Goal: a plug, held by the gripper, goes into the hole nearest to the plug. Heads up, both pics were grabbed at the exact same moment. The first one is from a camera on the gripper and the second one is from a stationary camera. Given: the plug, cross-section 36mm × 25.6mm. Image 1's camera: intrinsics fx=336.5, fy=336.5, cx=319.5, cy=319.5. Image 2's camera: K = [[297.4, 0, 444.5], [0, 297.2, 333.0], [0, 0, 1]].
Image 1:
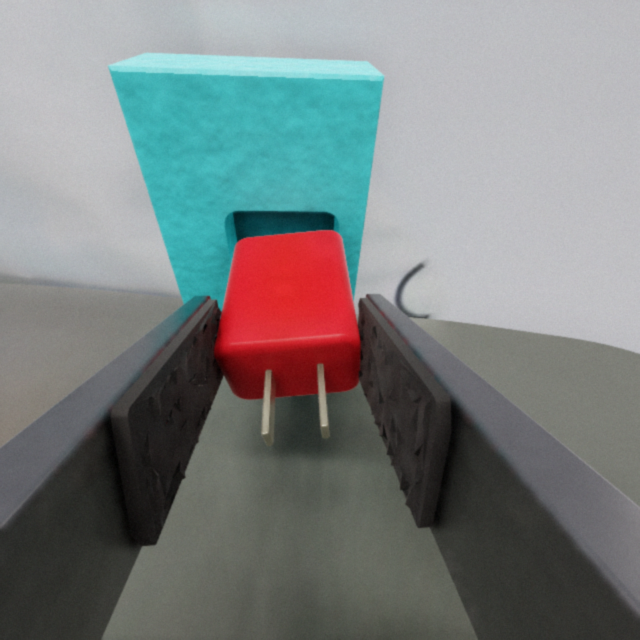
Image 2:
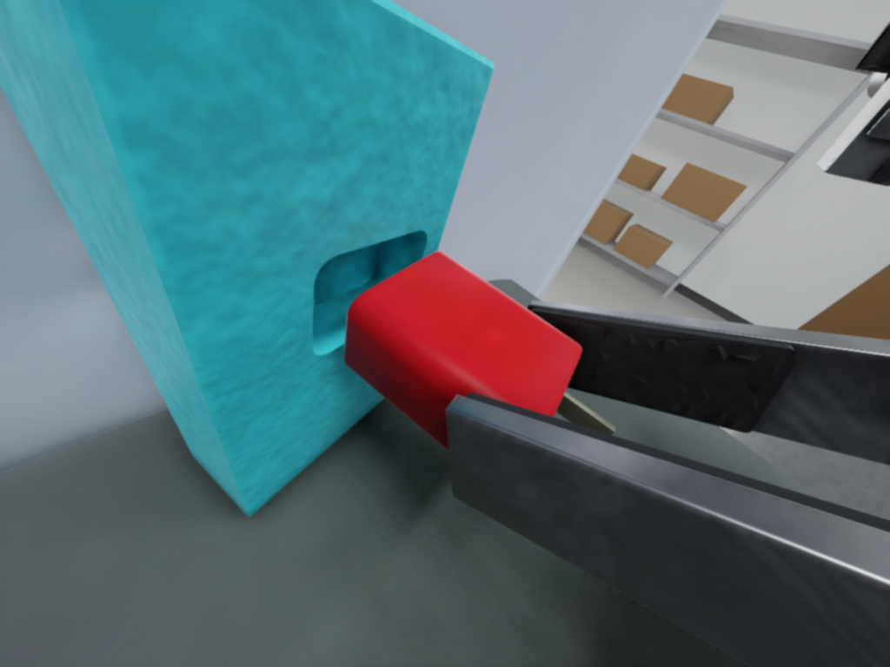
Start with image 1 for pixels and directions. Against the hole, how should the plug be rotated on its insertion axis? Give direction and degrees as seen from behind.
Clockwise 7°
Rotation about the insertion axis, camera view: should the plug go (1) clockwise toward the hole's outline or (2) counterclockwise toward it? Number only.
1
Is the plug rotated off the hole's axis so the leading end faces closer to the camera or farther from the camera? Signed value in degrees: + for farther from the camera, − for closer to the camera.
-4
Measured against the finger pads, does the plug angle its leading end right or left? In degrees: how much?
right, 1°
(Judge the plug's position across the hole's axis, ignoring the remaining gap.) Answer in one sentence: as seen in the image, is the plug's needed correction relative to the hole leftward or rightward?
Its needed correction is leftward.
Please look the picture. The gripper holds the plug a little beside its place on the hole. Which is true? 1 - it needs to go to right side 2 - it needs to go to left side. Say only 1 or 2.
2
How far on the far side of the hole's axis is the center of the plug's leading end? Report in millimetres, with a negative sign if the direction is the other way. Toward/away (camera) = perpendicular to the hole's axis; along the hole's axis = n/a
3.0
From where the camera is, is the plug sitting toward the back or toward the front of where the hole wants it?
back
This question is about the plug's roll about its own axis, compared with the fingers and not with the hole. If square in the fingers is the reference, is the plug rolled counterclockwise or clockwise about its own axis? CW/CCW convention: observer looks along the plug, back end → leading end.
counterclockwise
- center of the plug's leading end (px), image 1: (292, 262)
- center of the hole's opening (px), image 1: (283, 248)
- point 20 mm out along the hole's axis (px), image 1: (281, 282)
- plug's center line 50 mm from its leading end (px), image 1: (291, 385)
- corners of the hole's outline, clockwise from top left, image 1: (221, 210), (340, 211), (334, 280), (233, 280)
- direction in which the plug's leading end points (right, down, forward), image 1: [-0.05, -0.73, 0.68]
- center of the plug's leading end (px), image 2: (393, 303)
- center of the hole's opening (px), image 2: (375, 290)
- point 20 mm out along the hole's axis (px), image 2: (437, 332)
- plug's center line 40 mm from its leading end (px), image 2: (516, 396)
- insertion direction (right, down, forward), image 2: [-0.80, -0.54, 0.25]
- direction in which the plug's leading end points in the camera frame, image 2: [-0.79, -0.59, 0.20]
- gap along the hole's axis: 4.1 mm
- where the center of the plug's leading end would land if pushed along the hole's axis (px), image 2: (381, 295)
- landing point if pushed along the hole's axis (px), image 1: (292, 256)
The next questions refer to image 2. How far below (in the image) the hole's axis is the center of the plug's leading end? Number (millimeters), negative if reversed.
0.4
